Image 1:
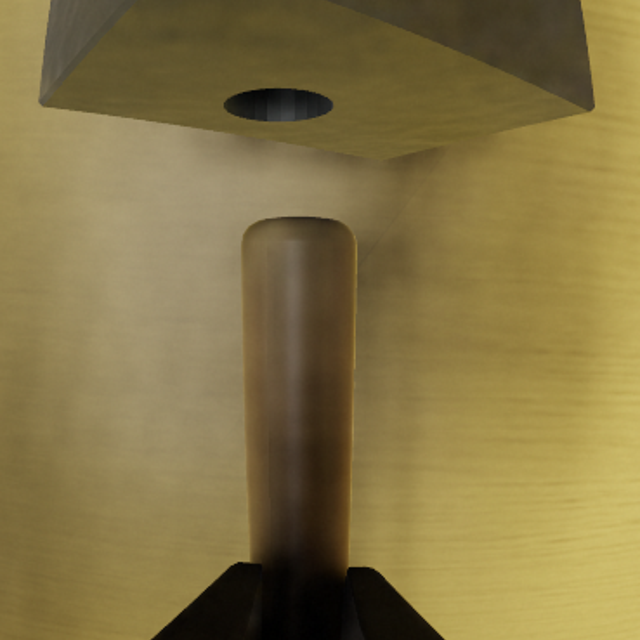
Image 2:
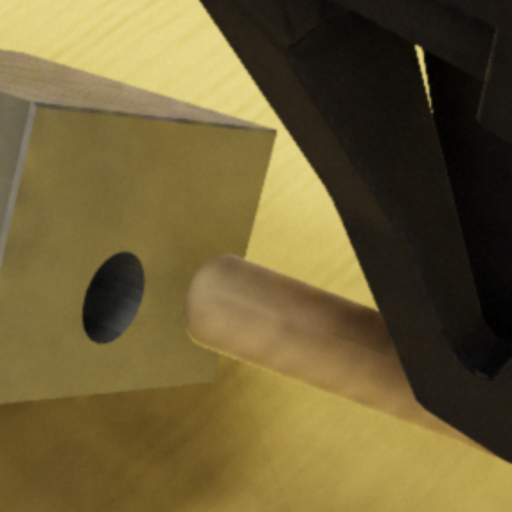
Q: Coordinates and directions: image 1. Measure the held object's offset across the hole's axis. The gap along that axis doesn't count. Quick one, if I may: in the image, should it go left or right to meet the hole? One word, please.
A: left

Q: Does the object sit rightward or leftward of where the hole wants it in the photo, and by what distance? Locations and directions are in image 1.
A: Rightward, 2.3 mm

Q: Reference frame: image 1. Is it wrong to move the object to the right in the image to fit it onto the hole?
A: Yes

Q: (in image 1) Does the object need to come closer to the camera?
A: No.

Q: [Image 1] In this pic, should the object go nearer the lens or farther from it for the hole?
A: Farther
